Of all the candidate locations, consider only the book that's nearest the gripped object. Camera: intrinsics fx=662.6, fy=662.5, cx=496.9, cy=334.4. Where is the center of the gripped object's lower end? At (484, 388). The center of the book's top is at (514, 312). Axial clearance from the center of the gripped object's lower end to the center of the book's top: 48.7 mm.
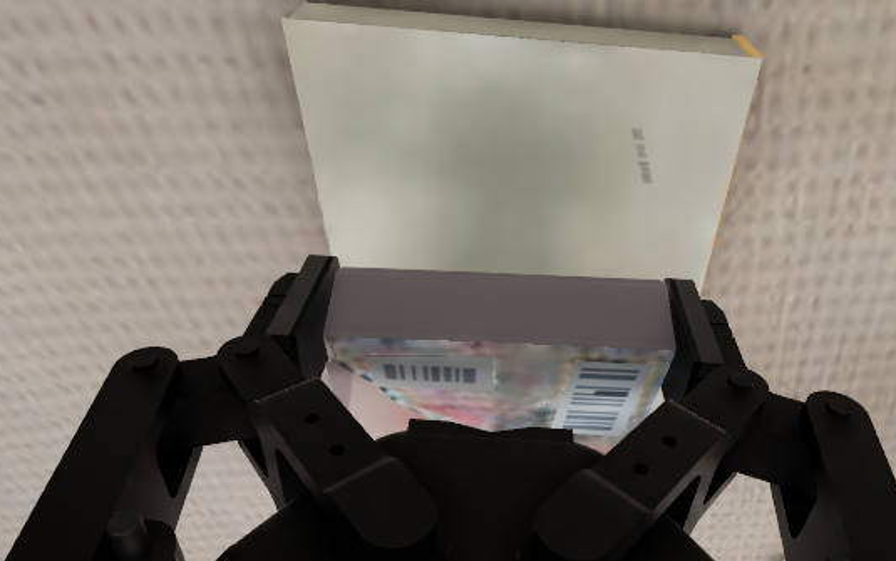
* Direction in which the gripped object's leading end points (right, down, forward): [0.03, -0.83, 0.56]
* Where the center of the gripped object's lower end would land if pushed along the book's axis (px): (486, 300)
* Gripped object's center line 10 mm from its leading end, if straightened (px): (484, 410)
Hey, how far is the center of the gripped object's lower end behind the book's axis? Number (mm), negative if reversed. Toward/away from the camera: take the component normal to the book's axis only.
-6
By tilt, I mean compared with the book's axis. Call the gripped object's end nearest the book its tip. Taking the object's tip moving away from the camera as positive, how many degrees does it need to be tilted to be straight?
16.6°
